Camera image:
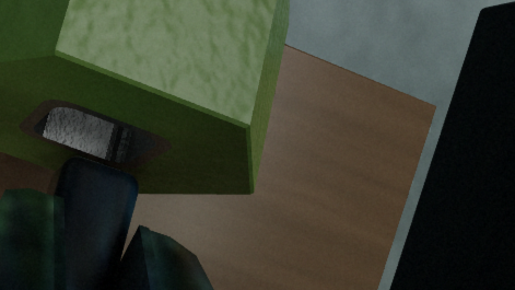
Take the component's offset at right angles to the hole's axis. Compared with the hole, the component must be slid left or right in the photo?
Left
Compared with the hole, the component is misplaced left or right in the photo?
Right
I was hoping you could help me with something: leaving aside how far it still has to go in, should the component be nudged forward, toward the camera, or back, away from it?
forward
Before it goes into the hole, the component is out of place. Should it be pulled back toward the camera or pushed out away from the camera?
Pulled back
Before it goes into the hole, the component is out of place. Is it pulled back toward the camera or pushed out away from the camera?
Pushed out
